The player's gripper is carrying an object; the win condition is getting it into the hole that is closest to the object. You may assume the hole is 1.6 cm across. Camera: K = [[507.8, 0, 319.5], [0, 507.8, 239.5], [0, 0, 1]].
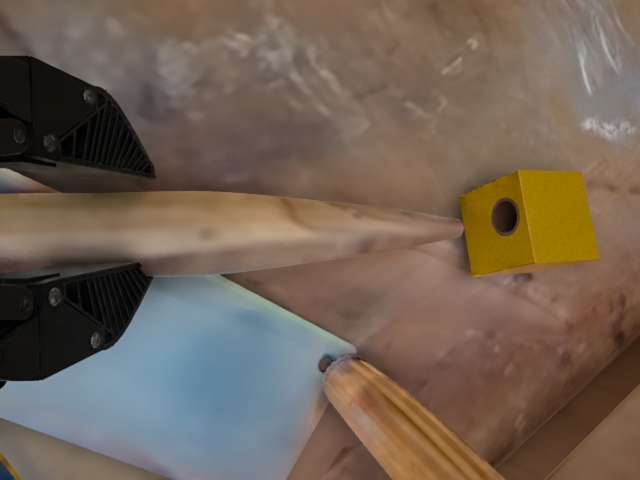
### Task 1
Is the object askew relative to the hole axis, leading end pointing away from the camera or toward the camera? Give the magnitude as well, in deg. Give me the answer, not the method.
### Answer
Toward, 1°
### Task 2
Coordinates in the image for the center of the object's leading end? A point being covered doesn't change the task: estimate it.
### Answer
(461, 228)
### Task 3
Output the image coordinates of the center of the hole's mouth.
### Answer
(505, 216)
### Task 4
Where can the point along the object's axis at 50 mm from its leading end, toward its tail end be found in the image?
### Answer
(369, 229)
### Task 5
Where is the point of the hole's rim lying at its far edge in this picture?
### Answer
(493, 217)
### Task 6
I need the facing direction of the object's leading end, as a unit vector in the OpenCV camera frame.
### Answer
[0.93, -0.02, 0.38]
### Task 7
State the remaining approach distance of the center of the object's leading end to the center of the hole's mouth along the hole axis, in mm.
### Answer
27 mm
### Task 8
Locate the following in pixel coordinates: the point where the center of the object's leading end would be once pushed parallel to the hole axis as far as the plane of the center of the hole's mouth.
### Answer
(504, 227)
